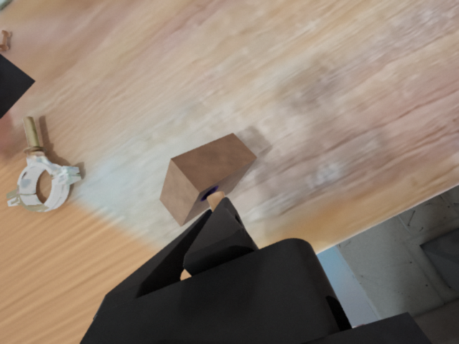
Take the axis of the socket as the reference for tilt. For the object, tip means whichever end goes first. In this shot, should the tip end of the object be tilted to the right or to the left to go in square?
It should be tilted to the left.
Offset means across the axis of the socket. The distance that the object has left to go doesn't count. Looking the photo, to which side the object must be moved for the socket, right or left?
Left
